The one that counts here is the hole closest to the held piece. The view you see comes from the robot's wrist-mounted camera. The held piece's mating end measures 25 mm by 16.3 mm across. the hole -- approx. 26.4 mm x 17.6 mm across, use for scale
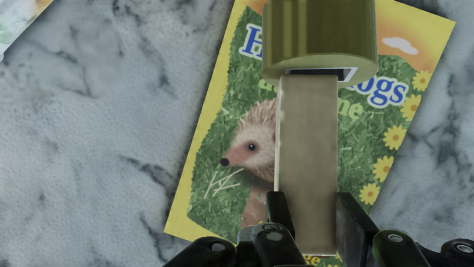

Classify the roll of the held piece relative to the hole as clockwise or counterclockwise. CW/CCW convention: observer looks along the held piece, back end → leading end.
Clockwise
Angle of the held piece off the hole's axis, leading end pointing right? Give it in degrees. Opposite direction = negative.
0.4
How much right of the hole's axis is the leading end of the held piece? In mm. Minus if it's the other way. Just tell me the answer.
-6
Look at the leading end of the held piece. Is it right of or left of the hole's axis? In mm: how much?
Left, 6 mm
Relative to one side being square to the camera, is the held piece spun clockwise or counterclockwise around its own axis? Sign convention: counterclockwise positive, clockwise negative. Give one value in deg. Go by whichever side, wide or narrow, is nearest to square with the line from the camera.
-12.2
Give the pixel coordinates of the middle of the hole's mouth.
[318, 75]
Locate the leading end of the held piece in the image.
[306, 79]
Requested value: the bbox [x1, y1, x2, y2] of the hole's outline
[288, 68, 351, 81]
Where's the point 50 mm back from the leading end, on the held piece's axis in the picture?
[307, 190]
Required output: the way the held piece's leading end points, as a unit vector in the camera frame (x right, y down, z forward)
[0.02, -0.99, 0.17]
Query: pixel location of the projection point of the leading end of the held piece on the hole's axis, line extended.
[318, 80]
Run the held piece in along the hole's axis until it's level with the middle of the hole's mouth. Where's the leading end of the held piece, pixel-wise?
[306, 74]
